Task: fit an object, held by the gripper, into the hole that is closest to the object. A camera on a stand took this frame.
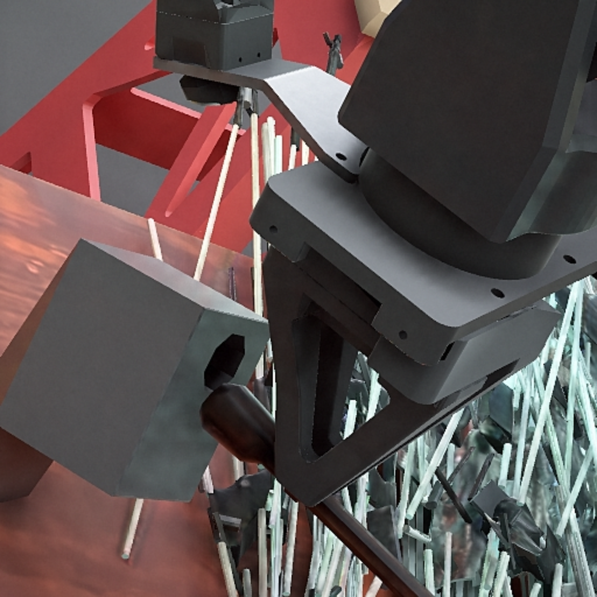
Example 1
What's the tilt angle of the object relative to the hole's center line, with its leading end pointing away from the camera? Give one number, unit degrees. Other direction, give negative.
-11

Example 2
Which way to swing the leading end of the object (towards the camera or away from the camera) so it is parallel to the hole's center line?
away

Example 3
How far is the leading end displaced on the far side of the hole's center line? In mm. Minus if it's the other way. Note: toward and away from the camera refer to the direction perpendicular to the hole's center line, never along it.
-9

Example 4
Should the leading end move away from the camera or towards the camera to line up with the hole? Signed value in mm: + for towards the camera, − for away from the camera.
-9

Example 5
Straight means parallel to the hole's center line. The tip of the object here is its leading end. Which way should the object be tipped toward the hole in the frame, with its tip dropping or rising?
dropping

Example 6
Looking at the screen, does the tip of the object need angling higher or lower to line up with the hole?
Lower
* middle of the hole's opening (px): (224, 363)
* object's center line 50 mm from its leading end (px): (331, 513)
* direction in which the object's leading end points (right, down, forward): [-0.70, -0.67, 0.27]
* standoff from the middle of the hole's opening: 7 mm
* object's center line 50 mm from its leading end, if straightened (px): (348, 475)
